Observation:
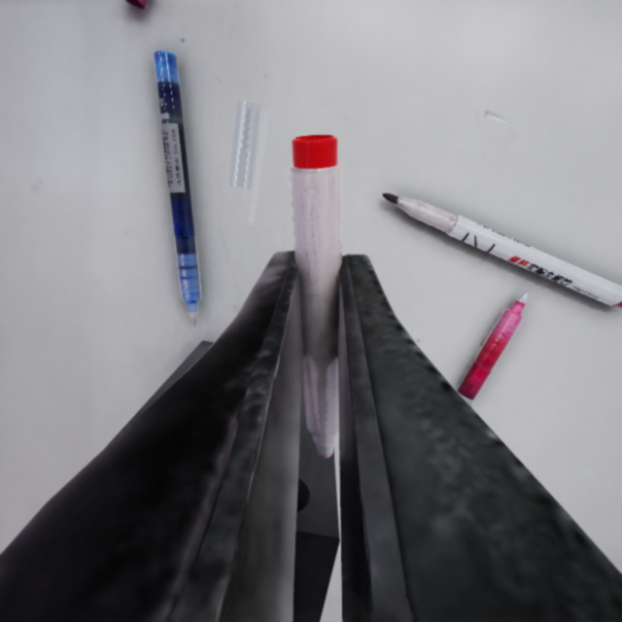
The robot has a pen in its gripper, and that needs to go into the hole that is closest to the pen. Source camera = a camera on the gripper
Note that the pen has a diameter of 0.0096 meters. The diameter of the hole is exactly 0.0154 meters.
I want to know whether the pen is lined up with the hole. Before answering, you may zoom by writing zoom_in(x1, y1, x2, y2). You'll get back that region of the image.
zoom_in(180, 310, 430, 560)
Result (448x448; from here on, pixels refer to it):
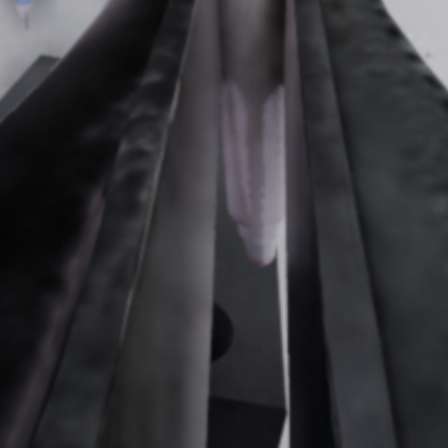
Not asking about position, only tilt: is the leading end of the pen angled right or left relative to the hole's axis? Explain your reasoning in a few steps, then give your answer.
Leading end at (260, 257)
30 mm back along its center line: (255, 117)
If it were straight, that would be at (297, 89)
The difference has a component of 36.1 px left
At about 6.95 px/mm, that's 36.1 / 6.95 = 5.2 mm
Its tail end leans asin(5.2 / 30) = 10° that way, so its leading end points right
Answer: Right
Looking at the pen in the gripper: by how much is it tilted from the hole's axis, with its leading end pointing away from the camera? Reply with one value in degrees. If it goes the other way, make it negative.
18
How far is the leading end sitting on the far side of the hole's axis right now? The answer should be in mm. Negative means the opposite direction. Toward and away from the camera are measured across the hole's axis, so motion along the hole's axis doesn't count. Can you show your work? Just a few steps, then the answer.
Leading end at (260, 257), hole at (186, 326)
Gap along the axis ≈ 11.4 mm
Pushed straight in, it lands at (247, 315)
Its miss has a component of 25.1 px away from the camera
Scale that way ≈ 4.46 px/mm
Offset = 25.1 / 4.46 = 5.6 mm
Answer: 5.6
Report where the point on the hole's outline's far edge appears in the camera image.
(194, 294)
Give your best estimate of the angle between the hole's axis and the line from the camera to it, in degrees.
48 degrees
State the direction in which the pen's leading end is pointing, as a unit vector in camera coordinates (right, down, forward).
[0.04, 0.85, 0.52]
